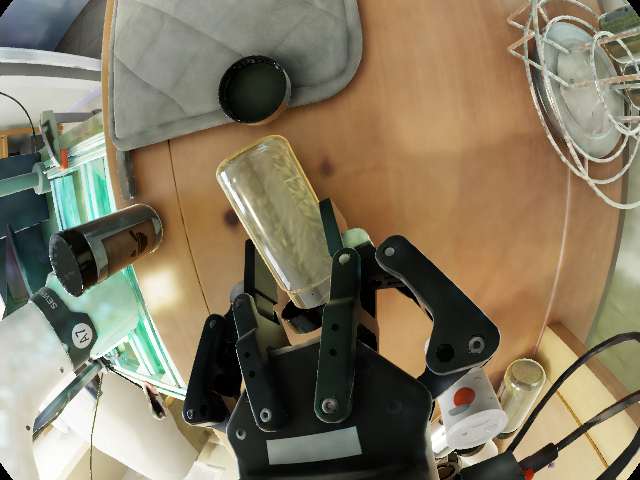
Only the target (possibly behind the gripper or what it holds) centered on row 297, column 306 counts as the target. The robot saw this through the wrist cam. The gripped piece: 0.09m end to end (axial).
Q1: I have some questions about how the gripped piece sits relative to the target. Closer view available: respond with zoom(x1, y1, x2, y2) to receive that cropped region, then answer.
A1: zoom(140, 60, 430, 350)
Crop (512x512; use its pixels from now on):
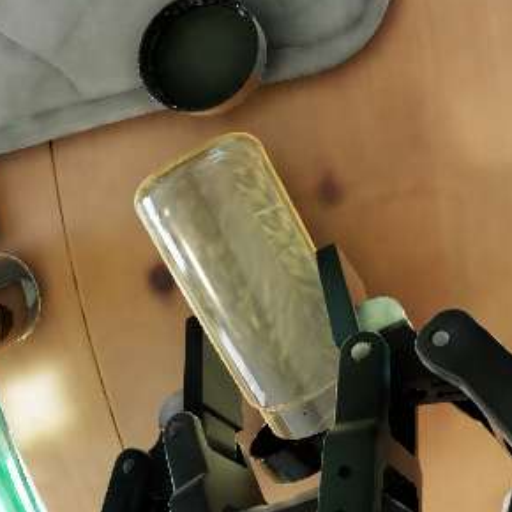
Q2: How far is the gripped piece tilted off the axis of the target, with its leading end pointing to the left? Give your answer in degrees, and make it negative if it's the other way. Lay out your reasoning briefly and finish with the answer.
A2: Leading end at (322, 400)
50 mm back along its center line: (250, 272)
If it were straight, that would be at (233, 281)
The difference has a component of 17.6 px to the right
At about 3.16 px/mm, that's 17.6 / 3.16 = 5.6 mm
Its tail end leans asin(5.6 / 50) = 6° that way, so its leading end points to the left
=> 6
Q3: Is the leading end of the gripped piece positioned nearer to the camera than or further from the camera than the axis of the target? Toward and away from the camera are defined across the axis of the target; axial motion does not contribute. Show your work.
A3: Leading end at (322, 400), target at (294, 419)
Gap along the axis ≈ 4.7 mm
Pushed straight in, it lands at (330, 411)
Its miss has a component of 15.8 px nearer to the camera
Scale that way ≈ 0.94 px/mm
Offset = 15.8 / 0.94 = 16.8 mm
=> nearer
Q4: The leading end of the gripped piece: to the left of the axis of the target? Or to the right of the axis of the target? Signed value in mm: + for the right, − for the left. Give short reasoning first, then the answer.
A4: Leading end at (322, 400), target at (294, 419)
Gap along the axis ≈ 4.7 mm
Pushed straight in, it lands at (330, 411)
Its miss has a component of 33.4 px to the right
Scale that way ≈ 2.78 px/mm
Offset = 33.4 / 2.78 = 12.0 mm
=> 12.0
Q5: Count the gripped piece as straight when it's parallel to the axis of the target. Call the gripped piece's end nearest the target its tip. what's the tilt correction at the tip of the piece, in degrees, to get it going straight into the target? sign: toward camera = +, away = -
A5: +6°
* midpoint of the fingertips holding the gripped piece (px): (271, 295)
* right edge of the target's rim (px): (338, 385)
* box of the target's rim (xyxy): [250, 383, 340, 457]
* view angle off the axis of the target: 71°
